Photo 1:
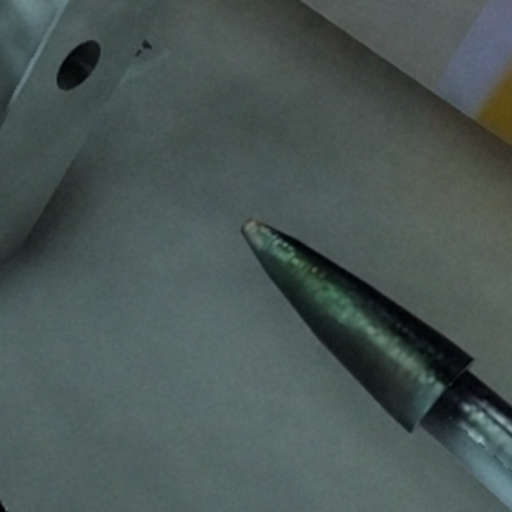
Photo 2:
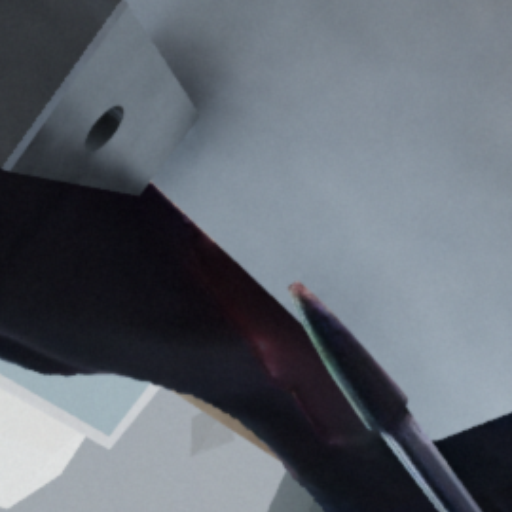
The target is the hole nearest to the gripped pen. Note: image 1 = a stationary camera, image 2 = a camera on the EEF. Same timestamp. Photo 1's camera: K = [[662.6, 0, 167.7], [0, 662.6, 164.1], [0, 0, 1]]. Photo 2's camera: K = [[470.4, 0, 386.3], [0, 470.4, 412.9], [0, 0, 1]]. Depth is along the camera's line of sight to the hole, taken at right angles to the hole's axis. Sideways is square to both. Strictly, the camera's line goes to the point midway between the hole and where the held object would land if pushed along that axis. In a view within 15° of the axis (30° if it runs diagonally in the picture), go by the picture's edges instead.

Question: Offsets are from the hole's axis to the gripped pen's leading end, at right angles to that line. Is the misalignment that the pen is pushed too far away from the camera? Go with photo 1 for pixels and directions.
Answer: Yes

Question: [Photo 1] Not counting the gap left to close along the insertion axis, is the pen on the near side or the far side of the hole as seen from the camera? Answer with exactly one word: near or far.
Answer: far

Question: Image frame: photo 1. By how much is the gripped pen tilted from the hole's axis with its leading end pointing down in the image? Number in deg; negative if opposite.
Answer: 1

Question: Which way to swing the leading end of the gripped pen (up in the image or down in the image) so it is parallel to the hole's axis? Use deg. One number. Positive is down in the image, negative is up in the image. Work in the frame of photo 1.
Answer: -1

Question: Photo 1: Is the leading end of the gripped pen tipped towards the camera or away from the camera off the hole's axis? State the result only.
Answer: Away

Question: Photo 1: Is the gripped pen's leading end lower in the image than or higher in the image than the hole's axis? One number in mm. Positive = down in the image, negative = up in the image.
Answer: 1.2

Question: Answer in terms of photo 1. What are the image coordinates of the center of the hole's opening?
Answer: (78, 65)

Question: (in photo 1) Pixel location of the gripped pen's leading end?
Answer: (246, 225)

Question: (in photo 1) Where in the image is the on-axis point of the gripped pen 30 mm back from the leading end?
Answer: (452, 400)

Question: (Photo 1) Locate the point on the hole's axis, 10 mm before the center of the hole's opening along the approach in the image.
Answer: (127, 108)

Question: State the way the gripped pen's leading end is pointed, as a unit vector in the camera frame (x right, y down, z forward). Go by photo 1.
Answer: [-0.64, -0.55, 0.54]

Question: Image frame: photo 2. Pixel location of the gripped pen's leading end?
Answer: (291, 283)

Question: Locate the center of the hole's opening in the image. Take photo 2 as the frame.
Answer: (104, 129)

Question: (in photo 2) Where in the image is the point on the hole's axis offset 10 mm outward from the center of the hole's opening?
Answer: (168, 185)

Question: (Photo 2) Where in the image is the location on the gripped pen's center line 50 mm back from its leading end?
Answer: (445, 487)

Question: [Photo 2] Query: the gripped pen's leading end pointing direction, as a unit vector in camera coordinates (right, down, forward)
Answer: [-0.57, -0.75, -0.34]

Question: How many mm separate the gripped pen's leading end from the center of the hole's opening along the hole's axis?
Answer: 32.5 mm

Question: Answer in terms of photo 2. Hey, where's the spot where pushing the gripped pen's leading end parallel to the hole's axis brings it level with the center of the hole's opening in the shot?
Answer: (112, 126)

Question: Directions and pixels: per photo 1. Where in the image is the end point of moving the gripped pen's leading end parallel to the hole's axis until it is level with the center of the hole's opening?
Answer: (77, 76)
